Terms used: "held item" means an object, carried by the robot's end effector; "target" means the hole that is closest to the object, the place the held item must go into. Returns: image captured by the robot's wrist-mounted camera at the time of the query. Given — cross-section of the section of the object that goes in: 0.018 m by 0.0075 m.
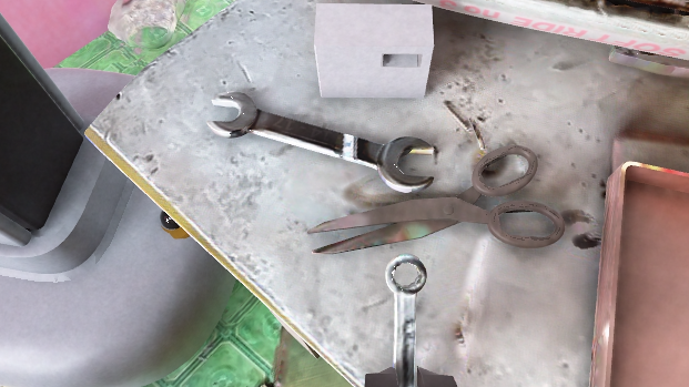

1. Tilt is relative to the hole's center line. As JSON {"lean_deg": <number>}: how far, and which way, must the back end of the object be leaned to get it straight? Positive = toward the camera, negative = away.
{"lean_deg": 26}

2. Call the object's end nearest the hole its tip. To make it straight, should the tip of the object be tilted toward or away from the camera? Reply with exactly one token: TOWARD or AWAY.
AWAY

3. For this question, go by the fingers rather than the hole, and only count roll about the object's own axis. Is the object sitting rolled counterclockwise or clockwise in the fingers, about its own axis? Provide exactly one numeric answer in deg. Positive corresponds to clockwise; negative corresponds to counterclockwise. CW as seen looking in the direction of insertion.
1

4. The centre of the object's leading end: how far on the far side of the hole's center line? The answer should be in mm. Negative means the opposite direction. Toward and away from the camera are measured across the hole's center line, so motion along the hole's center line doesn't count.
-13.4

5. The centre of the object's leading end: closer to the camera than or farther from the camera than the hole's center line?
Closer

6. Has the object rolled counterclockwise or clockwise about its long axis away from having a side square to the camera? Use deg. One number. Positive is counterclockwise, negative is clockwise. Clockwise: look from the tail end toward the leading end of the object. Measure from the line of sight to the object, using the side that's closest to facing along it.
-4

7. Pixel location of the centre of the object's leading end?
(406, 254)

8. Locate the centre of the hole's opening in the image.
(401, 60)

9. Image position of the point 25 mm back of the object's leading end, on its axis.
(406, 310)

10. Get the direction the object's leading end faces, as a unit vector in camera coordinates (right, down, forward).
[-0.01, -1.00, -0.08]

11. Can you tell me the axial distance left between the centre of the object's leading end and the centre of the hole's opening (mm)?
118.1

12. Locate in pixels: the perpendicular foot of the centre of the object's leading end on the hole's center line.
(405, 263)

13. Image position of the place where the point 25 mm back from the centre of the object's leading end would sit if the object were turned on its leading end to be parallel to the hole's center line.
(407, 310)

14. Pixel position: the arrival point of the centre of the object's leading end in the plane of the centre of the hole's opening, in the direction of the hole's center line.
(401, 43)
